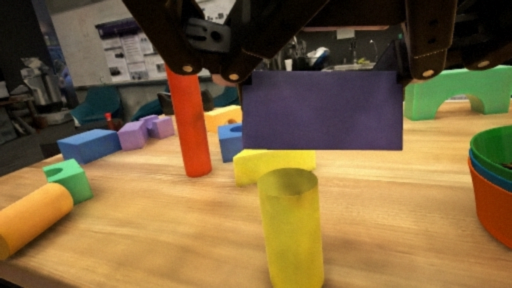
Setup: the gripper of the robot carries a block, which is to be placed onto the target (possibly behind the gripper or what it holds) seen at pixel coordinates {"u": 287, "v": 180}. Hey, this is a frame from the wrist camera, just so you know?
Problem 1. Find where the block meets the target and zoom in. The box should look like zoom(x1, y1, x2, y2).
zoom(200, 20, 460, 280)
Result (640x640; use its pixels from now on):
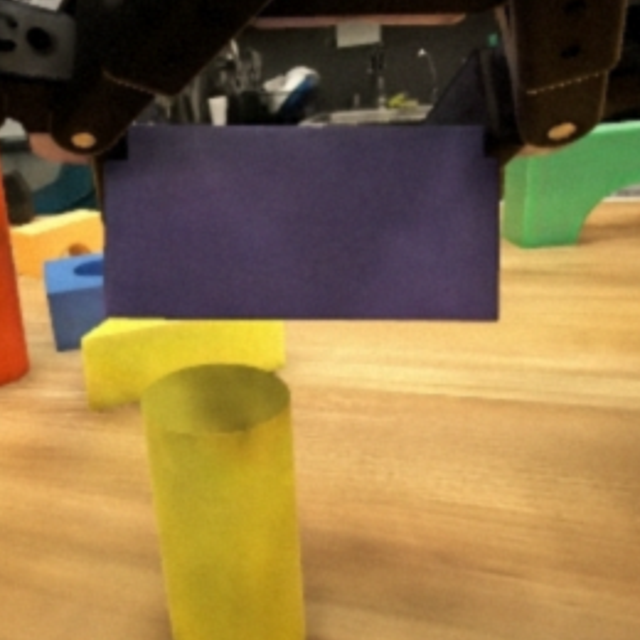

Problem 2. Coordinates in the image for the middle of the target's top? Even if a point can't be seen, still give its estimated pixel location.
(214, 394)

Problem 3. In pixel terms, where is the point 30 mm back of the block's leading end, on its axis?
(268, 197)

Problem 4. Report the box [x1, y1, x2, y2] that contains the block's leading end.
[102, 316, 506, 323]

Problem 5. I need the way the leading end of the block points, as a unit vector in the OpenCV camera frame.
[0.00, 1.00, 0.00]

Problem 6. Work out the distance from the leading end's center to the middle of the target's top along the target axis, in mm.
18.8 mm

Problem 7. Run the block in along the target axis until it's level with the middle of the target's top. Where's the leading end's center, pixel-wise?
(271, 387)

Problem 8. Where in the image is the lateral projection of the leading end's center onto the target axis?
(207, 326)

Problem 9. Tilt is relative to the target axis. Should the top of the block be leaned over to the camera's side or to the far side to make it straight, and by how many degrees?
To the camera's side, 20.7 degrees.

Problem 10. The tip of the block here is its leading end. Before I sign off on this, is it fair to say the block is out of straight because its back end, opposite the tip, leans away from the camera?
Yes

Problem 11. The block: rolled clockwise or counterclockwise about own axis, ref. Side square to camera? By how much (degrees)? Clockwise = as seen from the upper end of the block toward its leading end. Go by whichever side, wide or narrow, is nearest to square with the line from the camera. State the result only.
Counterclockwise, 9.8°

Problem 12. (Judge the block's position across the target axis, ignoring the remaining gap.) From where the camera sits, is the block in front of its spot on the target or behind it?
behind

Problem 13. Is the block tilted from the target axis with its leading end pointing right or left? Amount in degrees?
Left, 4.7°

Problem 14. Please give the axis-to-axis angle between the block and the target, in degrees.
21.2°

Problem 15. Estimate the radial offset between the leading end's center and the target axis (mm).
14.7 mm
